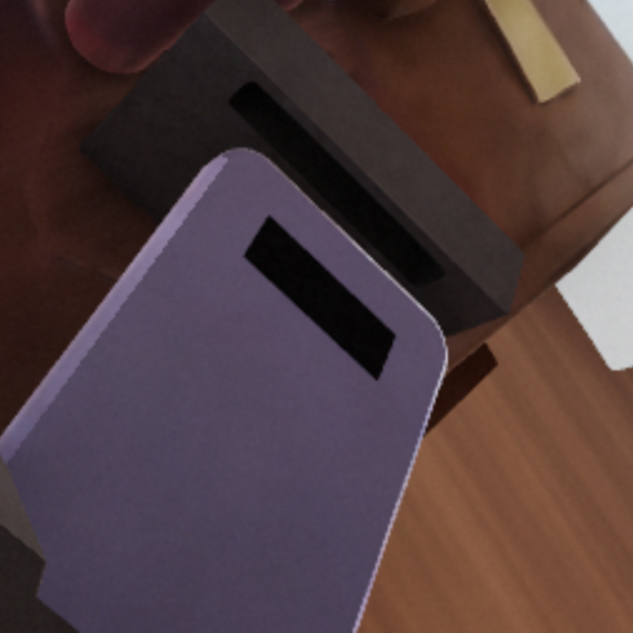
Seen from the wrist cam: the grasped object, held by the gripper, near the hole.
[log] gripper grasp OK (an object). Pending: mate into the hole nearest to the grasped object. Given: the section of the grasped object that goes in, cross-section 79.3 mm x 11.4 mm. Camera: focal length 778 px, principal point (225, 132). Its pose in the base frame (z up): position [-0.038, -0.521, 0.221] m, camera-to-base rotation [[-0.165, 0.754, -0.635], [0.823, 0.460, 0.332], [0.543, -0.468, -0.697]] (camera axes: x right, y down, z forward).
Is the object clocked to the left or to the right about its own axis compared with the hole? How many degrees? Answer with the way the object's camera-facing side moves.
0.9° right

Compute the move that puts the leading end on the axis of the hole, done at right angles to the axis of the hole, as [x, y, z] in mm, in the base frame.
[-1.3, -3.4, -11.4]

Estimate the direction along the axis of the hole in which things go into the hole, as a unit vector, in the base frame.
[-0.94, 0.35, 0.00]

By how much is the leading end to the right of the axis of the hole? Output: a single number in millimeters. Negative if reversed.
8

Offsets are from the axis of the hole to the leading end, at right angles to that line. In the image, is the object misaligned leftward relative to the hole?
No

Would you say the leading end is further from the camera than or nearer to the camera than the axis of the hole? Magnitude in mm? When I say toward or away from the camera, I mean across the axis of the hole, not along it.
9 mm nearer

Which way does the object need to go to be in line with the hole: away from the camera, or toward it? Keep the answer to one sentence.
It needs to go away from the camera.

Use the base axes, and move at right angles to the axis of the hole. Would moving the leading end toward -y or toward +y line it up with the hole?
-y

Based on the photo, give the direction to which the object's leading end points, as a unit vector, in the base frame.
[-0.95, 0.32, 0.08]

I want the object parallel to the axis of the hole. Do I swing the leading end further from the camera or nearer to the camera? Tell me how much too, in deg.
4.8° further

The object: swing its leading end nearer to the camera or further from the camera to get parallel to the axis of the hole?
further

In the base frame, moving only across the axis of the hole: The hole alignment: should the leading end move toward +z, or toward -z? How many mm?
11 mm -z

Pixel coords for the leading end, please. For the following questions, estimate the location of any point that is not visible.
(339, 242)

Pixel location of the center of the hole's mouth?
(337, 187)

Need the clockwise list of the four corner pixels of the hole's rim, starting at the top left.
(225, 101), (252, 77), (450, 273), (416, 289)

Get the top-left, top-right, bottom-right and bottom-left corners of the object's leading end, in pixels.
(233, 159), (256, 143), (445, 324), (416, 333)

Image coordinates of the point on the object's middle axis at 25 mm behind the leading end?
(301, 316)

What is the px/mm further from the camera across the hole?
2.5

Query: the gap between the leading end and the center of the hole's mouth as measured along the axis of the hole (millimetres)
28

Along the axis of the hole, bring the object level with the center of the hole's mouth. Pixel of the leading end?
(372, 179)

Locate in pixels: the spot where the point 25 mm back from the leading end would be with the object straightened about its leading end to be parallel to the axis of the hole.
(303, 311)
